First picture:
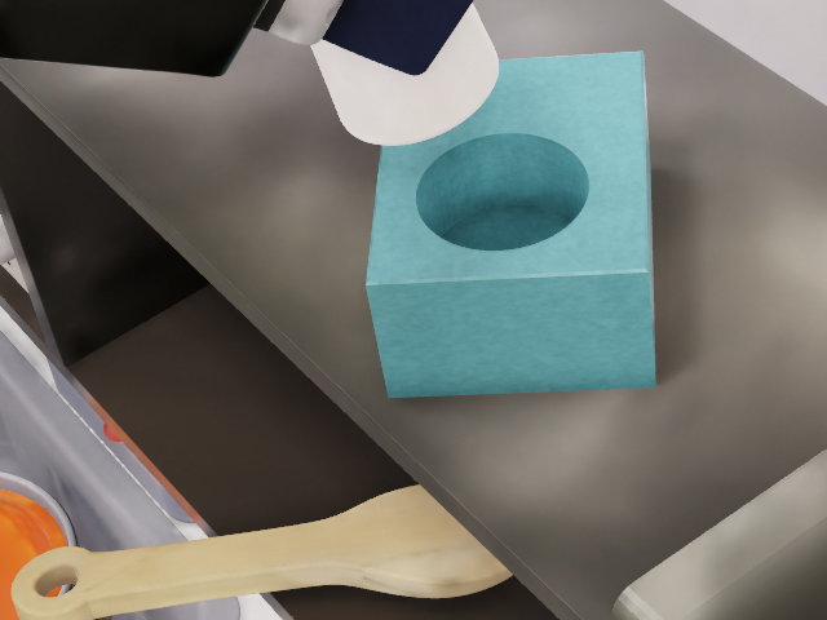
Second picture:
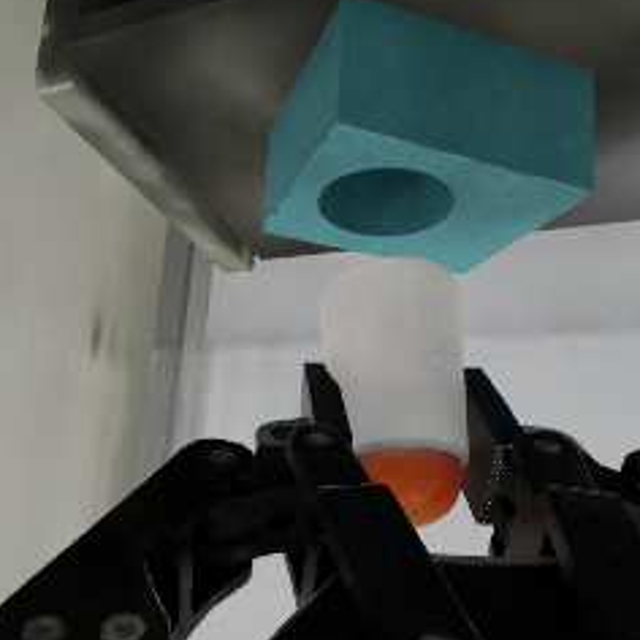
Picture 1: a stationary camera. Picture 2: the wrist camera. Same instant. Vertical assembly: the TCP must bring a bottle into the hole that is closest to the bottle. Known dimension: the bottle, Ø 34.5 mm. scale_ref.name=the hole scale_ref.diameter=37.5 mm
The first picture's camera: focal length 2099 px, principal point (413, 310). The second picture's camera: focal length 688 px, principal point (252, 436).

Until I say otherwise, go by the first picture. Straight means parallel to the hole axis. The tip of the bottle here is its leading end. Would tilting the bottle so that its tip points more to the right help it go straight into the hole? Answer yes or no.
no
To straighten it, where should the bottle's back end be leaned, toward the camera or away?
It should be leaned toward the camera.
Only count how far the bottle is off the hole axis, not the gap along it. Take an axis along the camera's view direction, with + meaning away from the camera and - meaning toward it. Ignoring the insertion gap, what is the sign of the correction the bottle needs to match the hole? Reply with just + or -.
+
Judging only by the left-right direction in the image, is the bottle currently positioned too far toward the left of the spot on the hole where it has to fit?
Yes
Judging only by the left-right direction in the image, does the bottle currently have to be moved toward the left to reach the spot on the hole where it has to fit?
No
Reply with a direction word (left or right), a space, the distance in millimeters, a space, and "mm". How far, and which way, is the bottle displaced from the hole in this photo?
left 14.0 mm
